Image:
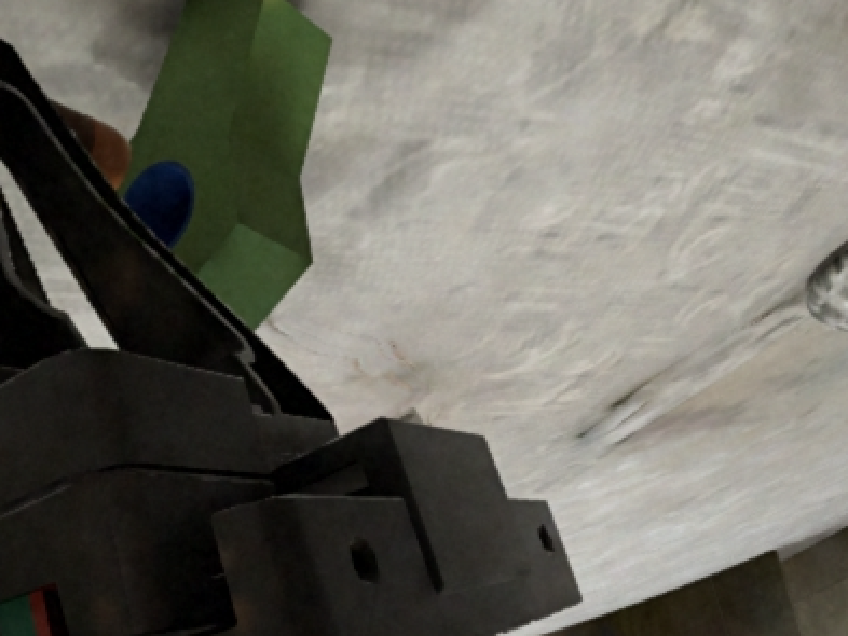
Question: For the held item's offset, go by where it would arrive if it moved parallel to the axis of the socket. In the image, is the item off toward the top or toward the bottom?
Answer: Top

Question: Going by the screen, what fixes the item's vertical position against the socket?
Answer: Bring it lower

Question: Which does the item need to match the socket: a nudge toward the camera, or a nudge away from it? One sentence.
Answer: It needs a nudge away from the camera.
